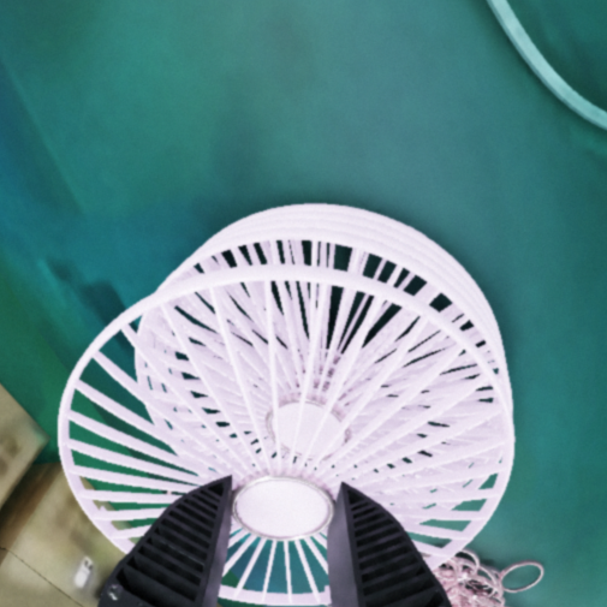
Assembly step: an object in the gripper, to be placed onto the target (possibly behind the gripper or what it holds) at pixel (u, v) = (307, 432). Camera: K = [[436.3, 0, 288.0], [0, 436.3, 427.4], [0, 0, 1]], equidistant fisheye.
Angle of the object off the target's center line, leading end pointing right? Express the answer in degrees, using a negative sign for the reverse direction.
-12
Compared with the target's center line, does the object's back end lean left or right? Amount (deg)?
12° right
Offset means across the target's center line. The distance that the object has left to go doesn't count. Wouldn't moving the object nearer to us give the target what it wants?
No
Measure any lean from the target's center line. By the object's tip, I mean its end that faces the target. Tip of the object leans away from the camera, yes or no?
Yes
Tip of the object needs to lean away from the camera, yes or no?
No
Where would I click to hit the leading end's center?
(283, 481)
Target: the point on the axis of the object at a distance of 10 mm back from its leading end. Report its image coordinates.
(282, 506)
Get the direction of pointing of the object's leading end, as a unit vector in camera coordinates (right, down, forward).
[0.03, -0.65, 0.76]
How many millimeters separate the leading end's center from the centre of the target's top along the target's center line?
24 mm
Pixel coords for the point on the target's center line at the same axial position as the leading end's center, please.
(288, 486)
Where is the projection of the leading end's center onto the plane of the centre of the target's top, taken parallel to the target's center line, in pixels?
(302, 427)
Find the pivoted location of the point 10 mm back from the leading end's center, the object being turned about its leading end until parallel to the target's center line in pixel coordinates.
(274, 507)
